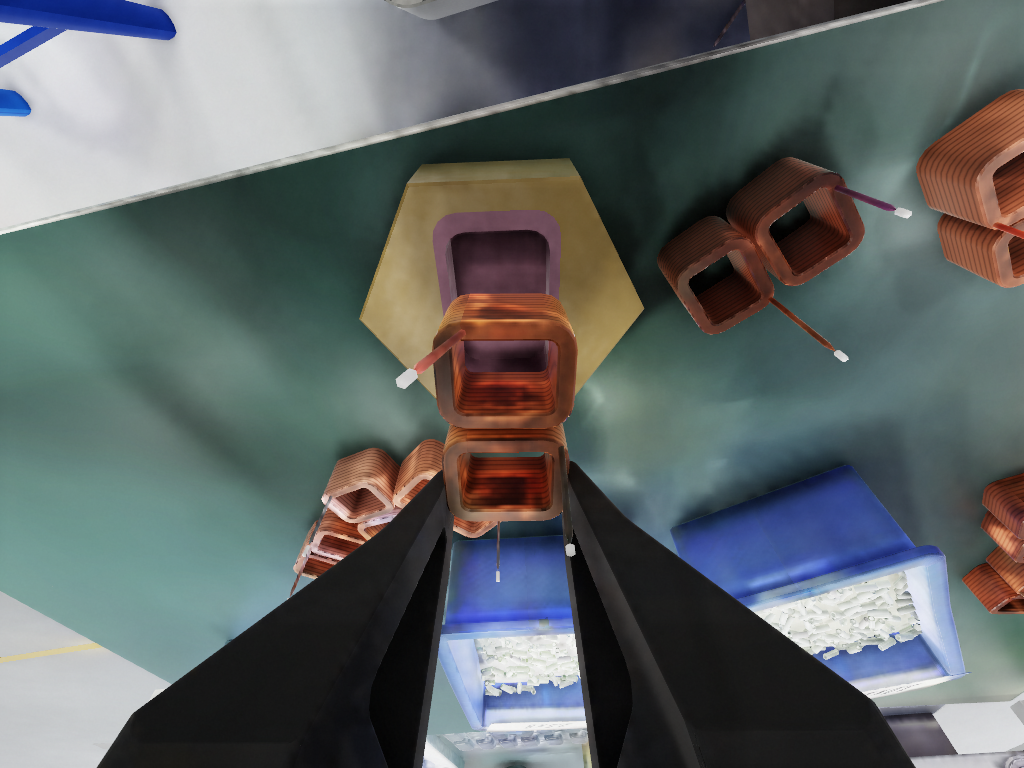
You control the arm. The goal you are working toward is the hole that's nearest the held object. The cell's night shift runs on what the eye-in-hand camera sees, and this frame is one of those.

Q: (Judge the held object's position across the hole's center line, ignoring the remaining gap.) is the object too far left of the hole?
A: no

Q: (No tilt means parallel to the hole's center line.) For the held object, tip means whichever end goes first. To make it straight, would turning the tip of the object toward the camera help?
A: Yes

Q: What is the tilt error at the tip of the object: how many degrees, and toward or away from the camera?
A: 11° away from the camera

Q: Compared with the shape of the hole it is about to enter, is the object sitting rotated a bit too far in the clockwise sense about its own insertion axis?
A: Yes

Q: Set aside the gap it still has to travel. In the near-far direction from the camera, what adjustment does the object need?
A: Move it nearer the camera.

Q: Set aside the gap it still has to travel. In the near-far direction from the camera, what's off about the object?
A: It's too far from the camera.

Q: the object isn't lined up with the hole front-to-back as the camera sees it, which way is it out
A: back, away from the camera
